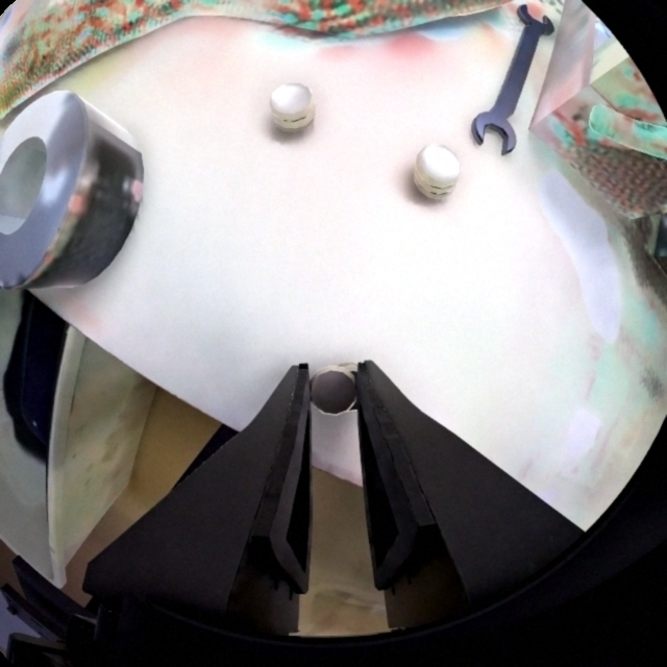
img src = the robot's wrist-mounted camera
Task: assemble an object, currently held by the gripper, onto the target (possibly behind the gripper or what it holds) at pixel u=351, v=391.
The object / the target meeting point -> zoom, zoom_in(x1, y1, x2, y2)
zoom_in(270, 320, 400, 450)
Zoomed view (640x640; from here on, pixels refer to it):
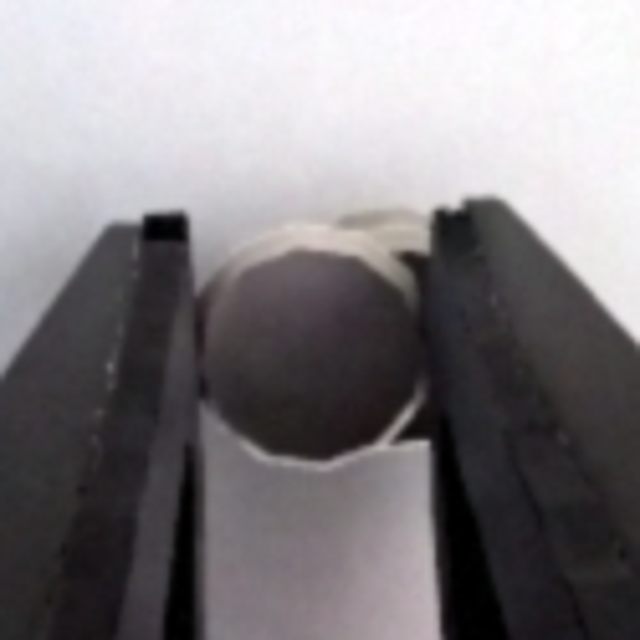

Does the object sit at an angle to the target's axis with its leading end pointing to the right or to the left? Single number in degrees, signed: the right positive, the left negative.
-1

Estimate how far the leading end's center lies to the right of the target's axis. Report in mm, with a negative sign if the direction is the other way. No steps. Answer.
-6

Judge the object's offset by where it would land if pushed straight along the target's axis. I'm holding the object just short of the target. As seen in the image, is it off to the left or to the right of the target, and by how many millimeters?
To the left, 6 mm

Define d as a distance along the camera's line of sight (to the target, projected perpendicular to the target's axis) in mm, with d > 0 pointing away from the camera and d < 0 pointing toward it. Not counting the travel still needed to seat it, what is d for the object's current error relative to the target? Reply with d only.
-2

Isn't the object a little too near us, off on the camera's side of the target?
Yes
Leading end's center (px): x=310, y=340
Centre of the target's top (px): x=399, y=349
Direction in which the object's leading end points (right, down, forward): [-0.02, -0.07, 1.00]
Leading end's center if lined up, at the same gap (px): x=402, y=363
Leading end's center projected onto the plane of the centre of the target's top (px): x=310, y=326
